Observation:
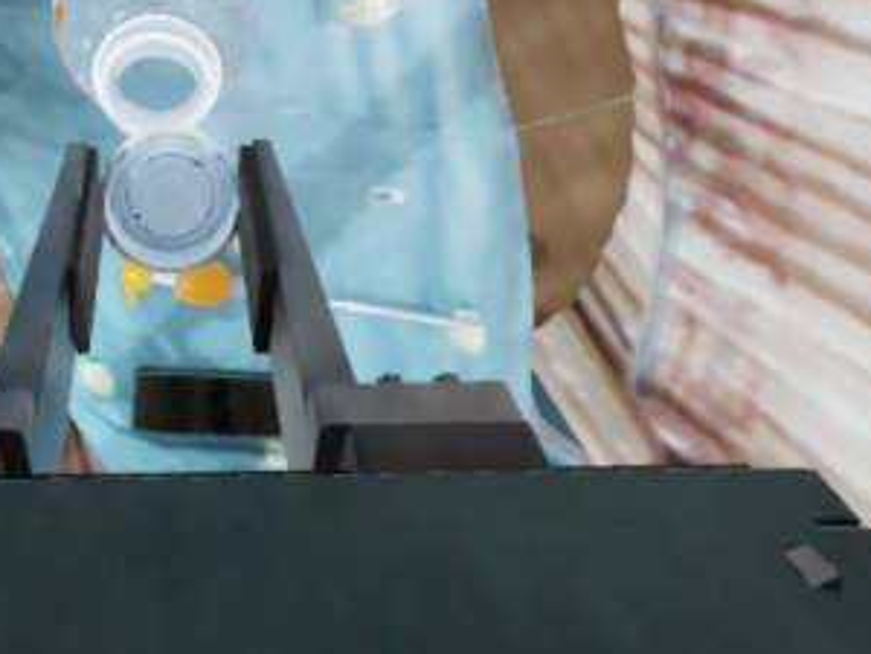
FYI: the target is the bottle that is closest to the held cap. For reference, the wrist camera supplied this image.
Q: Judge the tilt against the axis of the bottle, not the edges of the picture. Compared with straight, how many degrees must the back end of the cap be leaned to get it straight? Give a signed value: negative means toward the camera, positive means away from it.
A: +18°
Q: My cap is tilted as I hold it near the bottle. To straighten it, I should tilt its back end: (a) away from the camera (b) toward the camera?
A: a
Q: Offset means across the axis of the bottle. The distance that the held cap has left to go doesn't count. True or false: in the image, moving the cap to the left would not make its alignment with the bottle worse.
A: True
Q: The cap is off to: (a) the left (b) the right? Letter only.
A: b
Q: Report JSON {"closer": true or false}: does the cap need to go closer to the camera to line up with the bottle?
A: {"closer": true}
